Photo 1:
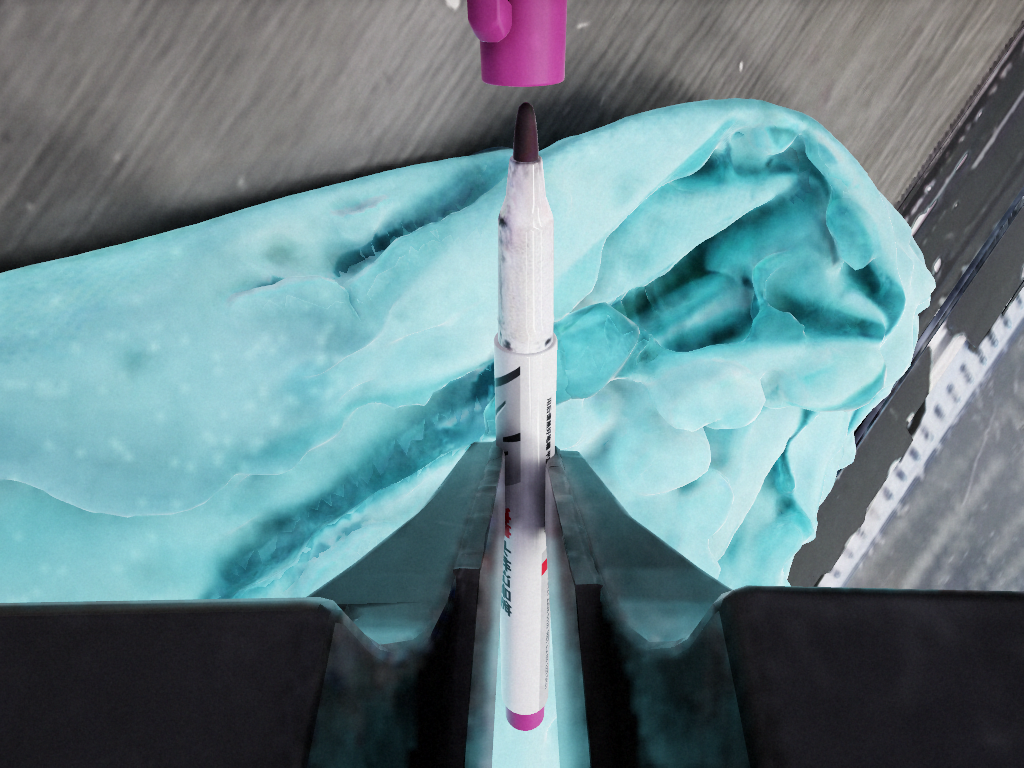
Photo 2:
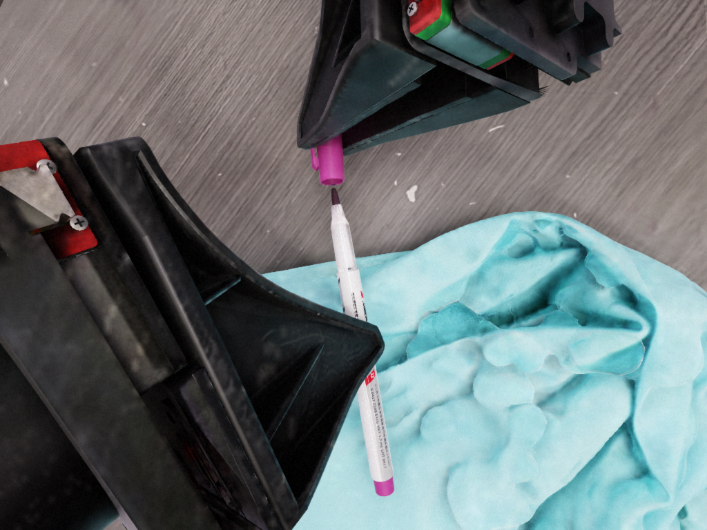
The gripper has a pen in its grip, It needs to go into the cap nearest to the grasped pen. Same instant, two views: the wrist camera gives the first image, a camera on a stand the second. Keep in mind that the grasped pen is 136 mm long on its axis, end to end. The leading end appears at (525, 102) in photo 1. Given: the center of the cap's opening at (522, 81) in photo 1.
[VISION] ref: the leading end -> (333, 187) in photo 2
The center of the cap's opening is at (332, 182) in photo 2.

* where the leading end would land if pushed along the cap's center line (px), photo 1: (525, 81)
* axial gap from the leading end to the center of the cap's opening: 3 mm
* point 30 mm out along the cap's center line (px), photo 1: (523, 297)
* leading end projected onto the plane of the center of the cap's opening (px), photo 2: (332, 181)
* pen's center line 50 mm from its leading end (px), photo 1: (525, 407)
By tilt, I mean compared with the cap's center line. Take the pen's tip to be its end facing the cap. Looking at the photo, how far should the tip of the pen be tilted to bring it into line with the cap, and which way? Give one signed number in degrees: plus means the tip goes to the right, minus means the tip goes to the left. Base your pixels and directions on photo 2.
5°
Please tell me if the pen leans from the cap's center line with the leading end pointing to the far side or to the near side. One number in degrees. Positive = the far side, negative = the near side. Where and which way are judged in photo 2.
-6
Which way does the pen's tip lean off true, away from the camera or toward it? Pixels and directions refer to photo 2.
Toward
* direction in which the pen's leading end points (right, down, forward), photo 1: [-0.01, -0.82, -0.57]
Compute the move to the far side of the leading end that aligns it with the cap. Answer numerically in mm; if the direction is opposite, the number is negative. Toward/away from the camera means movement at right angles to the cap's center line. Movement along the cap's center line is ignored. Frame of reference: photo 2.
0
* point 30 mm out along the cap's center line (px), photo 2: (337, 250)
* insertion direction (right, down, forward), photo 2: [-0.08, -1.00, 0.05]
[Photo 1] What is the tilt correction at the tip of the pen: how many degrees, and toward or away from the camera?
8° away from the camera
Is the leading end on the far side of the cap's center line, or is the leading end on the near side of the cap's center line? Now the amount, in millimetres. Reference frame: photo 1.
0 mm
